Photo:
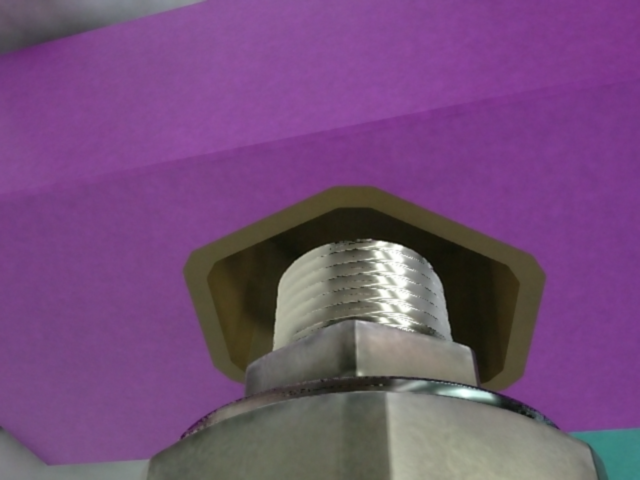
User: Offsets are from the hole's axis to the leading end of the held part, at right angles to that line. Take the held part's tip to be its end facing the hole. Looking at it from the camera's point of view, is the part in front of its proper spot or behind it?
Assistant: front
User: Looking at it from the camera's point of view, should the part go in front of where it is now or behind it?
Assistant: behind
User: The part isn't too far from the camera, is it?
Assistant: No, it isn't.
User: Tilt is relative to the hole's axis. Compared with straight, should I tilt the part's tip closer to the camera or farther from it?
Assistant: Farther from the camera.
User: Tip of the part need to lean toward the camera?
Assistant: No
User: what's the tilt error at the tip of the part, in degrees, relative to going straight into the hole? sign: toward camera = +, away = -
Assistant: +3°
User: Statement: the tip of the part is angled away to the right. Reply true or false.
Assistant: false
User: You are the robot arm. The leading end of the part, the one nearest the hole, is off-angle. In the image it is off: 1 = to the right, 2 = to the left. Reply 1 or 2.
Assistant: 2
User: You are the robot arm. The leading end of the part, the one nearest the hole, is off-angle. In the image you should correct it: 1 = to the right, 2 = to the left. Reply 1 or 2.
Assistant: 1
